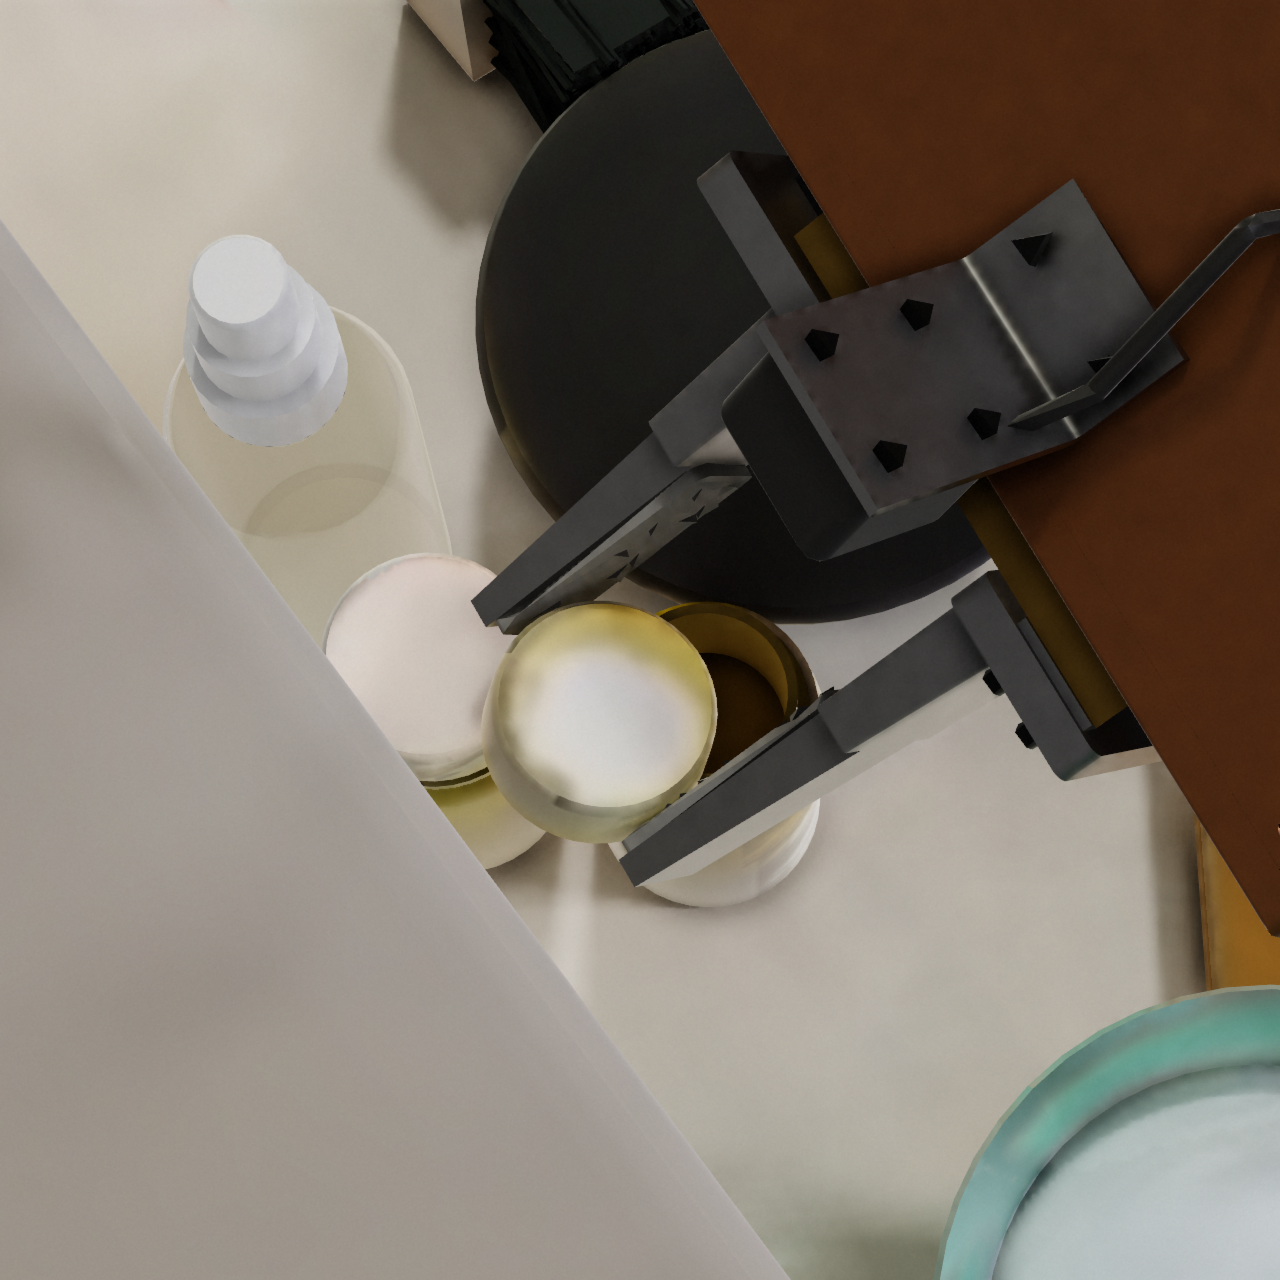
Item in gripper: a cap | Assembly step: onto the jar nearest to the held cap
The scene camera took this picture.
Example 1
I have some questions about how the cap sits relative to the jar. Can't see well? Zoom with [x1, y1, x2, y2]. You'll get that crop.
[320, 400, 1050, 1130]
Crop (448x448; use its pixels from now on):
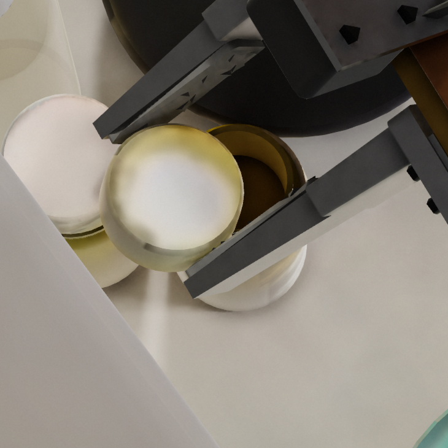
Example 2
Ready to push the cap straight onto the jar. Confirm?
Not yet. Tilt the cap's back end 8 deg to the left and 6 deg toward the bottom of the picture, pivoting on its bottom. Shift the cap 16 mm to the right and 8 mm toward the top of the picture. Then slide it straight on.
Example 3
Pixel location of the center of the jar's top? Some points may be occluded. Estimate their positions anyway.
(236, 179)
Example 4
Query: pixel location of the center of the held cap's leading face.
(168, 206)
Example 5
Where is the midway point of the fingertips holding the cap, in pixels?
(163, 205)
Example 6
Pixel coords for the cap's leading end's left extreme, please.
(98, 204)
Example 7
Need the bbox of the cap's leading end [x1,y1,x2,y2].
[98, 141, 237, 273]
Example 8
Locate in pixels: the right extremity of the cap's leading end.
(237, 209)
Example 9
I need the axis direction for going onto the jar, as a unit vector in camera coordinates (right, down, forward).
[0.02, 0.24, 0.97]
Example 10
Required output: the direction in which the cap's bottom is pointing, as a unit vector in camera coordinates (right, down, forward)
[-0.12, 0.33, 0.94]
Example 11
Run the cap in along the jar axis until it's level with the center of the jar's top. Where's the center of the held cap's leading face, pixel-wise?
(169, 214)
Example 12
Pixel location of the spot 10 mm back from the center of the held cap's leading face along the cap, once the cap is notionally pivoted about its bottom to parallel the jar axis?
(166, 197)
